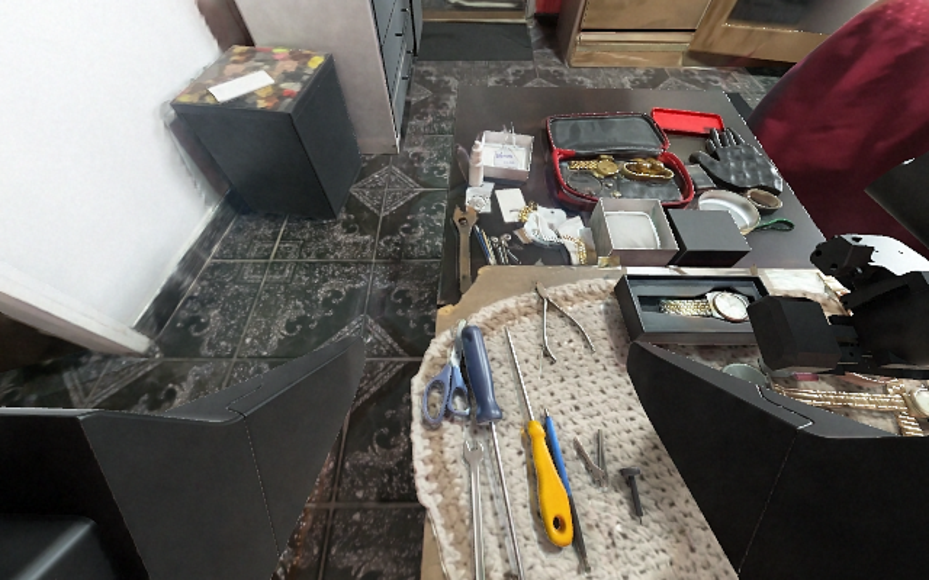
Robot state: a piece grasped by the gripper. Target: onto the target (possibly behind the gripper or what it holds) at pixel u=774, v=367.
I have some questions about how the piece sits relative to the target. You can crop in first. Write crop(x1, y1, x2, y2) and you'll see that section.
crop(710, 280, 860, 430)
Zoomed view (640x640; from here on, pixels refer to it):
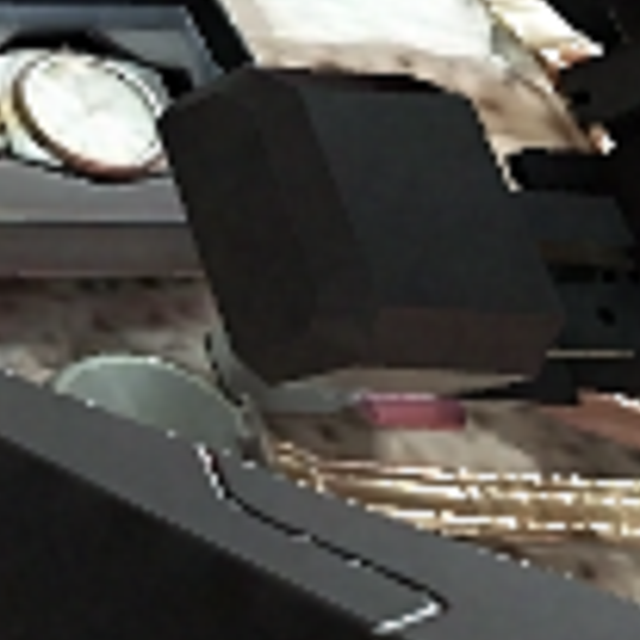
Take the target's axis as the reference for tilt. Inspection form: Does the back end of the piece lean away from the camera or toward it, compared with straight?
The back end leans 13° away from the camera.
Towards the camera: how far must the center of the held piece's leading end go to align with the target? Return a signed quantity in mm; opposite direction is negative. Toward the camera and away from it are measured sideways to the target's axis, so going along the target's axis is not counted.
4.2
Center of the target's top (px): x=275, y=369
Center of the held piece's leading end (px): x=355, y=370
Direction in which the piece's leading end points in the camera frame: [-0.05, 0.83, 0.56]
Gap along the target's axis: 14.8 mm
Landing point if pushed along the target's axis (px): x=307, y=388
